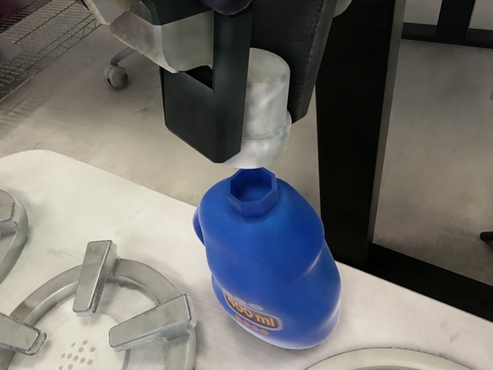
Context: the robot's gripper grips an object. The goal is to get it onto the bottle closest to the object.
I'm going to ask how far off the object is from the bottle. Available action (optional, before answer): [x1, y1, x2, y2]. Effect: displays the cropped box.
[130, 10, 430, 310]
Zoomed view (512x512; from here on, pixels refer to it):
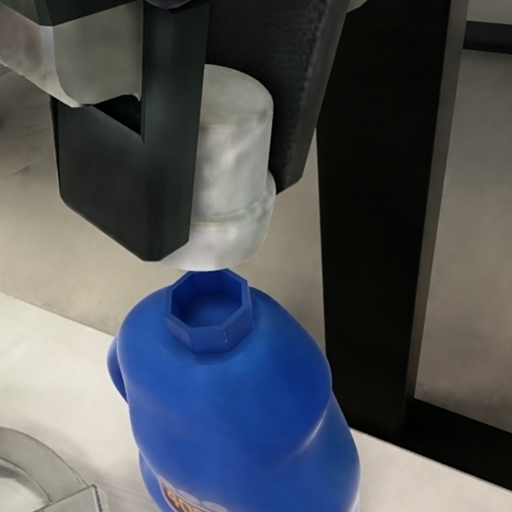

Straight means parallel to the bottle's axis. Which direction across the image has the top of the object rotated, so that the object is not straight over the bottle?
Right

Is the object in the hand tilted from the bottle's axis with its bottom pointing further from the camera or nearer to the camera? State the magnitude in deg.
Nearer, 2°

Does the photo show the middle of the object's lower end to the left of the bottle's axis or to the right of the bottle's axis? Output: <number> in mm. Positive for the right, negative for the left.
1.2

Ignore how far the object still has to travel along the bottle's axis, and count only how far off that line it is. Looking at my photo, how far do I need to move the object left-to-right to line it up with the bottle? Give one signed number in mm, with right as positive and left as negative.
-1.2 mm

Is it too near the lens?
Yes

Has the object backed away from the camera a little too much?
No
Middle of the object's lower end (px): (194, 222)
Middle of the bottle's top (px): (206, 297)
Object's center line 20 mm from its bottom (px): (204, 114)
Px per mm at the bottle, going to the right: 4.6
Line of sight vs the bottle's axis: 42°
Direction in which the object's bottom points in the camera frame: [-0.08, 0.70, 0.71]
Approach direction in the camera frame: [0.17, 0.64, 0.75]
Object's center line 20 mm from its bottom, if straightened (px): (169, 121)
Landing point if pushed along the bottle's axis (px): (222, 339)
